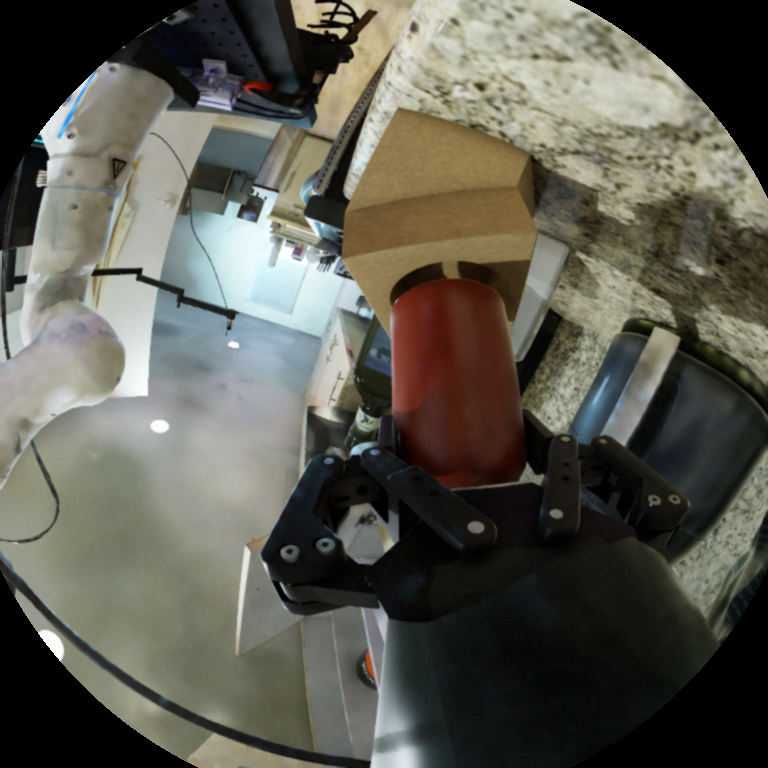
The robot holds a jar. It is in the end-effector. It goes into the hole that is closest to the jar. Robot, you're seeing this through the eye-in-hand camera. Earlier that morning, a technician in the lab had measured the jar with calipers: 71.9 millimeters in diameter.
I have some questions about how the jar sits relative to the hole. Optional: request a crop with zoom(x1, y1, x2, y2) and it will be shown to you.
zoom(220, 180, 570, 530)
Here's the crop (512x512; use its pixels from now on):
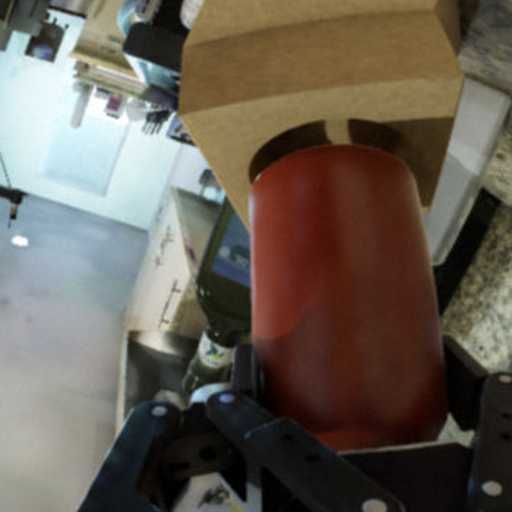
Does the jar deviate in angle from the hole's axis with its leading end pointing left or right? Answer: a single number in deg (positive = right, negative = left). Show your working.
Leading end at (331, 189)
50 mm back along its center line: (343, 300)
If it were straight, that would be at (344, 300)
The difference has a component of 1.1 px left
At about 2.54 px/mm, that's 1.1 / 2.54 = 0.4 mm
Its tail end leans asin(0.4 / 50) = 0° that way
=> 0
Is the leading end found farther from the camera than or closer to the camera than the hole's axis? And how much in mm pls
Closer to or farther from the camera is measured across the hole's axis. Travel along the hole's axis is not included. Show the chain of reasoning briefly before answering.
Leading end at (331, 189), hole at (333, 172)
Gap along the axis ≈ 5.7 mm
Pushed straight in, it lands at (330, 177)
Its miss has a component of 5.3 px farther from the camera
Scale that way ≈ 1.2 px/mm
Offset = 5.3 / 1.2 = 4.4 mm
=> 4.4 mm farther
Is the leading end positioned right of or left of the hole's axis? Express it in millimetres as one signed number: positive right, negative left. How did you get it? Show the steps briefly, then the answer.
Leading end at (331, 189), hole at (333, 172)
Gap along the axis ≈ 5.7 mm
Pushed straight in, it lands at (330, 177)
Its miss has a component of 3.9 px left
Scale that way ≈ 2.29 px/mm
Offset = 3.9 / 2.29 = 1.7 mm
=> -1.7
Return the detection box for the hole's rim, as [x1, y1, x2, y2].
[248, 118, 416, 211]
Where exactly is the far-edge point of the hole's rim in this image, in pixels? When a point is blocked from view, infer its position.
(338, 210)
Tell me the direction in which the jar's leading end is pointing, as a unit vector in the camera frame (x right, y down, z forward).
[-0.02, -0.96, 0.29]
